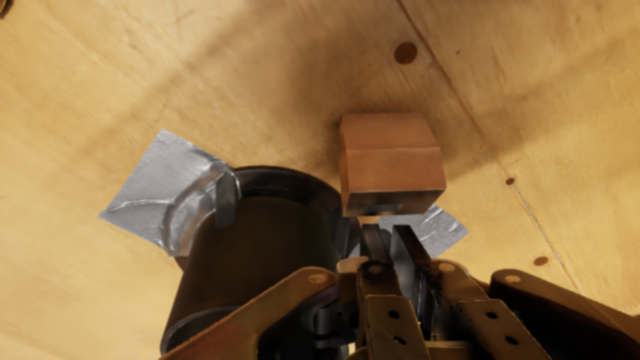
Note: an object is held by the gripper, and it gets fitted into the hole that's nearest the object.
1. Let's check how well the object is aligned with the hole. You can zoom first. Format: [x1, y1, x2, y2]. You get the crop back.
[320, 170, 420, 270]
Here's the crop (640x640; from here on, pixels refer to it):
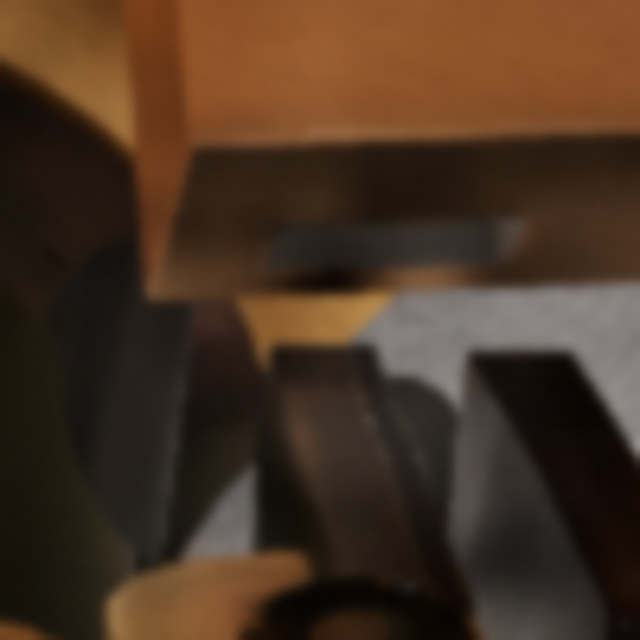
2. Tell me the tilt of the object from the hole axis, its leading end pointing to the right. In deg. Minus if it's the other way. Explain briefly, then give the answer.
Leading end at [389, 379]
10 mm back along its center line: [396, 523]
If it were straight, that would be at [405, 523]
The difference has a component of 9.0 px to the left
At about 14.94 px/mm, that's 9.0 / 14.94 = 0.6 mm
Its back end leans asin(0.6 / 10) = 3° that way, so its leading end points to the right
Answer: 3
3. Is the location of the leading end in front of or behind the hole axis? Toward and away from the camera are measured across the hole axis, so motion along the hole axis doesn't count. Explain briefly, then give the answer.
Leading end at [389, 379], hole at [393, 245]
Gap along the axis ≈ 5.1 mm
Pushed straight in, it lands at [381, 308]
Its miss has a component of 61.2 px away from the viewer
Scale that way ≈ 4.34 px/mm
Offset = 61.2 / 4.34 = 14.1 mm
Answer: Behind
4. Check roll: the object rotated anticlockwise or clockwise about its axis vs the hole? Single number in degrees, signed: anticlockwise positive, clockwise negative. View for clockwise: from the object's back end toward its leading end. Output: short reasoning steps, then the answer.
Across its leading end, its midline runs from [336, 375] to [442, 383]
Matched to the hole, that would run from [333, 378] to [445, 380]
So it's rolled about 13° clockwise
Answer: -13
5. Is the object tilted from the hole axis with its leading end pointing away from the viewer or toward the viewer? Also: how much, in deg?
0°
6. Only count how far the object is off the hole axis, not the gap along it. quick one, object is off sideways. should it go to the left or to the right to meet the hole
to the right
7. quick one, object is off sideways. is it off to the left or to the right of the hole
to the left
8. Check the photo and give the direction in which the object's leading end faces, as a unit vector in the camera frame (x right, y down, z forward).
[0.01, -0.93, 0.37]
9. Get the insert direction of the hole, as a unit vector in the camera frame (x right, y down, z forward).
[-0.05, -0.92, 0.38]
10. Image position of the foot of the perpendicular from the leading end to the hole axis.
[401, 321]
